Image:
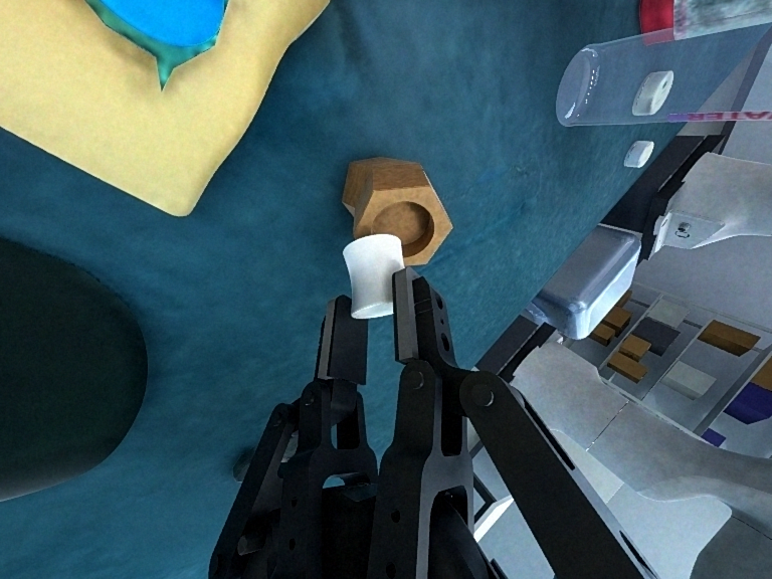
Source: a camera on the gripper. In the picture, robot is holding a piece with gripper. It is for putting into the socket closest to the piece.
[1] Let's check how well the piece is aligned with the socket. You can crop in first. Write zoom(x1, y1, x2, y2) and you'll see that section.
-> zoom(280, 160, 470, 350)
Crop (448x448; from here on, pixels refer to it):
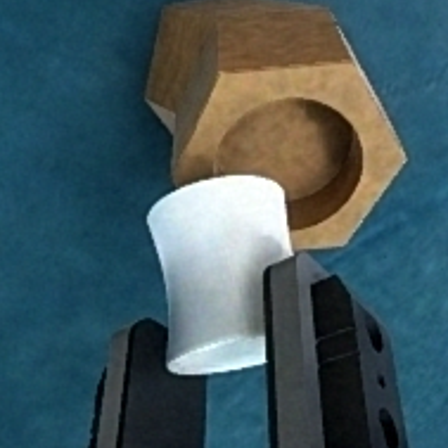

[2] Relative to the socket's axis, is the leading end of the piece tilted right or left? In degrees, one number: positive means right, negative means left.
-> -7

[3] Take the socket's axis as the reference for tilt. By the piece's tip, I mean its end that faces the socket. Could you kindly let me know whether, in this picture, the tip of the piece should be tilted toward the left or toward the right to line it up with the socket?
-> The tip should be tilted toward the right.

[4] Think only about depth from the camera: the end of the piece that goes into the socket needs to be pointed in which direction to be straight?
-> Away from the camera

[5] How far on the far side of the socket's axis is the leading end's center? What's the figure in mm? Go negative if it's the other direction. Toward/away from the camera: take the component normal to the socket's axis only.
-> 2

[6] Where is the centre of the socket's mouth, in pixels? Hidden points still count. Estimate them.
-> [288, 170]

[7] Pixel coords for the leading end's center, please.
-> [216, 210]

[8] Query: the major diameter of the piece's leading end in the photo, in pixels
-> 138 px

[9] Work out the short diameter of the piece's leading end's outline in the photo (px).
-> 57 px

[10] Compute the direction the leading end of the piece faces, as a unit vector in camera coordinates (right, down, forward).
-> [-0.21, -0.95, 0.25]

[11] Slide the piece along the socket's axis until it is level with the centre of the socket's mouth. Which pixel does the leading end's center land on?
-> [215, 187]
